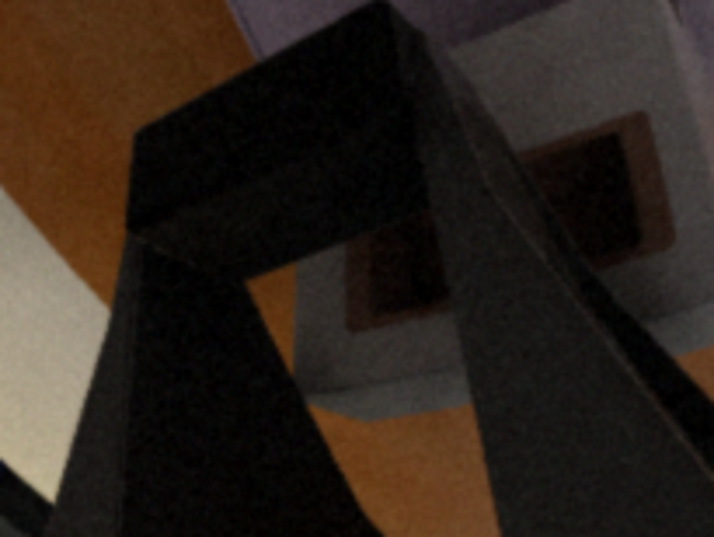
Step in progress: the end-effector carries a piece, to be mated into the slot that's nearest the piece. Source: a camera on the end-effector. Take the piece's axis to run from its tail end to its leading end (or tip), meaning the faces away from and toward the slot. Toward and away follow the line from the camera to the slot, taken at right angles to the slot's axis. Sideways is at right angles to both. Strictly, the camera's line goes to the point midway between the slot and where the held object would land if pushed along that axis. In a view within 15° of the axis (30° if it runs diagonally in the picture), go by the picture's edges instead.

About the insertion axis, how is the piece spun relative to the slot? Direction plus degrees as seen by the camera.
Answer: CCW 5°

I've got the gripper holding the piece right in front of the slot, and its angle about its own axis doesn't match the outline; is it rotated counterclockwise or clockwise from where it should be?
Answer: It's rotated 5° counterclockwise from where it should be.

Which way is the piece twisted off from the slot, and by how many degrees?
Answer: Counterclockwise, 5°

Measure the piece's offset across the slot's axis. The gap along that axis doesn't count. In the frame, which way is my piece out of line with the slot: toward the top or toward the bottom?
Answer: bottom

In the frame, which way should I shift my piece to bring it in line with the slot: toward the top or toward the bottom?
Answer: top

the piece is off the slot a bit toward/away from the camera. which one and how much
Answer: away, 10 mm

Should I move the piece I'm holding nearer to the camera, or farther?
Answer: I should move it nearer.

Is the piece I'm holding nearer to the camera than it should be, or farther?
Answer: It's farther than it should be.
